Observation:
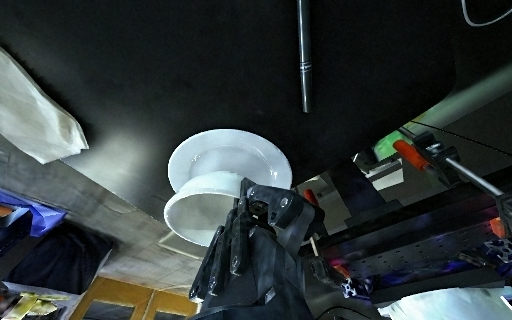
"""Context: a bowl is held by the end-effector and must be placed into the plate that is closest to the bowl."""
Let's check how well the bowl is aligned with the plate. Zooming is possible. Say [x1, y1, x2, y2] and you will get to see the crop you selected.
[50, 50, 320, 320]
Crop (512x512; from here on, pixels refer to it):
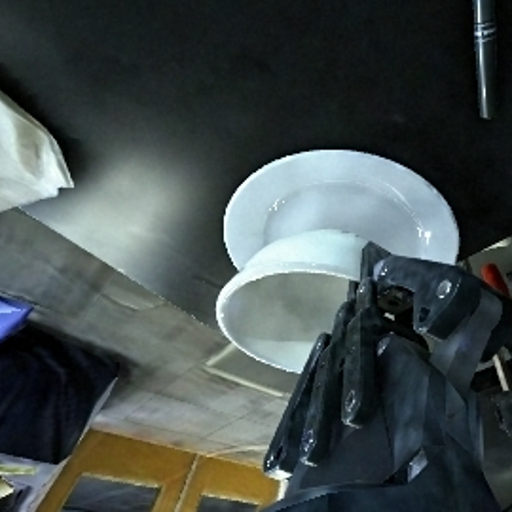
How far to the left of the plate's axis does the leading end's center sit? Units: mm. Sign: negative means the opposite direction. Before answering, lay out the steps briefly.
Leading end at (335, 261), plate at (344, 255)
Gap along the axis ≈ 5.9 mm
Pushed straight in, it lands at (335, 255)
Its miss has a component of 8.4 px to the left
Scale that way ≈ 1.21 px/mm
Offset = 8.4 / 1.21 = 6.9 mm
Answer: 6.9
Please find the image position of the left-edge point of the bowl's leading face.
(290, 254)
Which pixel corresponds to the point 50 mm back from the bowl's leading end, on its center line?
(323, 315)
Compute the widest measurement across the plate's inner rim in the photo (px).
222 px
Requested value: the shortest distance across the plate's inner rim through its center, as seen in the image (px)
156 px
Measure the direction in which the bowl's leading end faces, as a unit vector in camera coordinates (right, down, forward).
[0.02, -0.62, 0.79]
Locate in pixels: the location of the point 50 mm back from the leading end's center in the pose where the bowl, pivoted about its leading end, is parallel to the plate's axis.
(326, 314)
